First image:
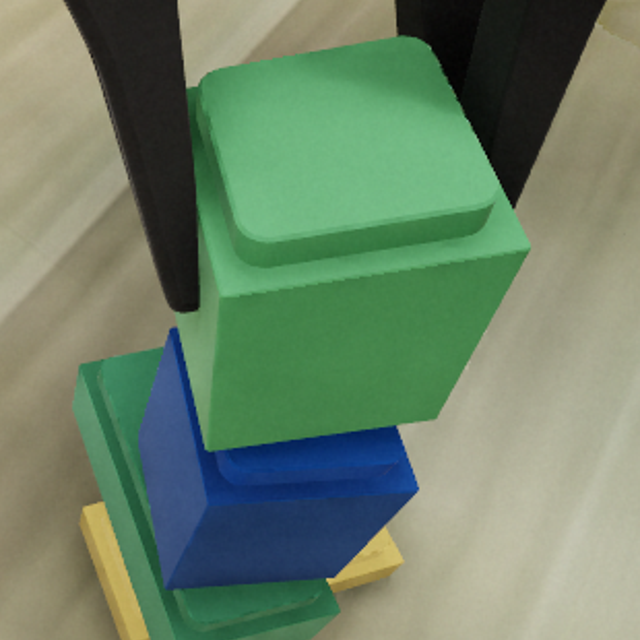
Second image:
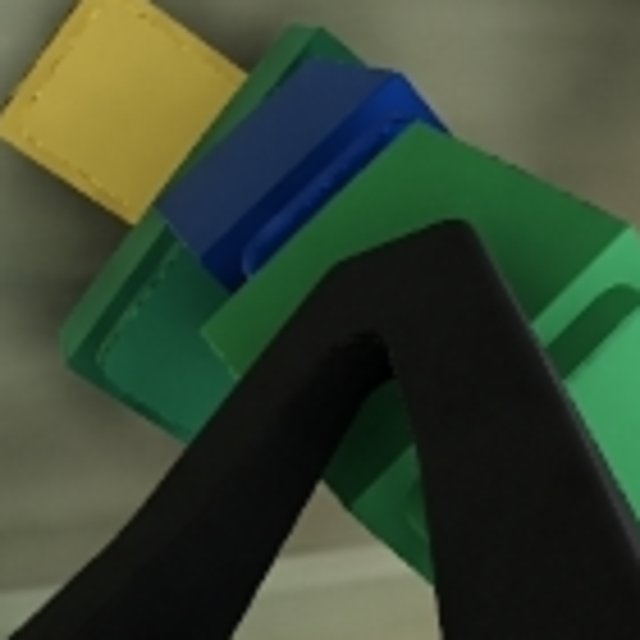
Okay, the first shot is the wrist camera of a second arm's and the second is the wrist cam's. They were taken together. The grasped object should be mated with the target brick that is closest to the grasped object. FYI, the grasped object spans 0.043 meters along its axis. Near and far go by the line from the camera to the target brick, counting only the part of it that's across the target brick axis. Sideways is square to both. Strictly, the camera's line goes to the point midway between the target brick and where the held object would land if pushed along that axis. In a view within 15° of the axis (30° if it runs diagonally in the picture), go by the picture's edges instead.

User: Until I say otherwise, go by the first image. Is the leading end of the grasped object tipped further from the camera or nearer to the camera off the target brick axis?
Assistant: further
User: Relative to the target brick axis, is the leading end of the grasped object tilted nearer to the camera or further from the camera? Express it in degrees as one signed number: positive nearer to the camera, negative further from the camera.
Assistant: -6
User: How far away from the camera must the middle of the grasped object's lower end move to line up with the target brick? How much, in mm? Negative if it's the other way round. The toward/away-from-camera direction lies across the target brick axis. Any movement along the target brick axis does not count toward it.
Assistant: -3
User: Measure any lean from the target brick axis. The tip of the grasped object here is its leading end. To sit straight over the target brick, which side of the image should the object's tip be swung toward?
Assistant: Left
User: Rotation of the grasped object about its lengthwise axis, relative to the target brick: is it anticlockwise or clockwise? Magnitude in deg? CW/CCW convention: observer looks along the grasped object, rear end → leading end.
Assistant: 0 degrees
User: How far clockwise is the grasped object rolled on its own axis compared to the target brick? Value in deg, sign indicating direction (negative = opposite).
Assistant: 0
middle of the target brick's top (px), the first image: (297, 388)
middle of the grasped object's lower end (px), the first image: (291, 343)
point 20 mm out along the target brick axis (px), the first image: (341, 310)
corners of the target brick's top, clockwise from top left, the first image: (193, 321), (358, 312), (411, 462), (229, 474)
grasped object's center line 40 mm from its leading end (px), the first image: (334, 151)
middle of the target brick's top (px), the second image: (398, 267)
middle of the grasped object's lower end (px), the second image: (389, 314)
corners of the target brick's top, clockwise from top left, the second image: (237, 268), (412, 103), (545, 268), (386, 422)
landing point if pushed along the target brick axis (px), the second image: (375, 303)
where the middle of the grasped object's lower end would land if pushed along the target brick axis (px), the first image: (281, 362)
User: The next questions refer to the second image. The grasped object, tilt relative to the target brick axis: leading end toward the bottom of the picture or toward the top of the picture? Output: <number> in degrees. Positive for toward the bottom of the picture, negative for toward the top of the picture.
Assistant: -7
